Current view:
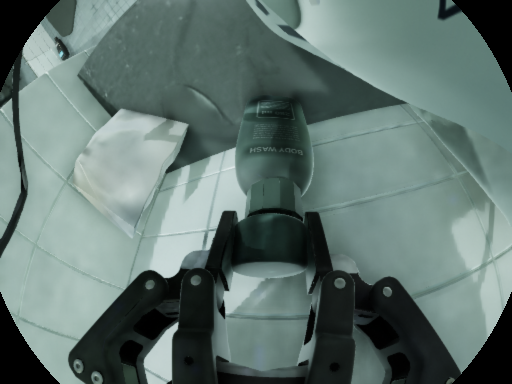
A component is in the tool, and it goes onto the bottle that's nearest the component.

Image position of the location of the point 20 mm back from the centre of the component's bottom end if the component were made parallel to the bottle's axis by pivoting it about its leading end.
(270,264)

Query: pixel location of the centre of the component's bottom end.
(270,228)

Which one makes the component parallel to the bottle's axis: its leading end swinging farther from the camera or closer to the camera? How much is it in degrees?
closer, 1°

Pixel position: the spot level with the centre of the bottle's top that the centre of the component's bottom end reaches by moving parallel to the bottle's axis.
(270,221)

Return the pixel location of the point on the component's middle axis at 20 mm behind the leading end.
(269,264)

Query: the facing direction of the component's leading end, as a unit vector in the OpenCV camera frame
[0.06, -0.79, 0.62]

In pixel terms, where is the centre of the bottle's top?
(273,223)

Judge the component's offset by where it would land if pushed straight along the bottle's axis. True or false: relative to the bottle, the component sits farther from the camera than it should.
False

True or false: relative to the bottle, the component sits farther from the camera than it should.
False

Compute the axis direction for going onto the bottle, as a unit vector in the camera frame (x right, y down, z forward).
[0.05, -0.79, 0.61]
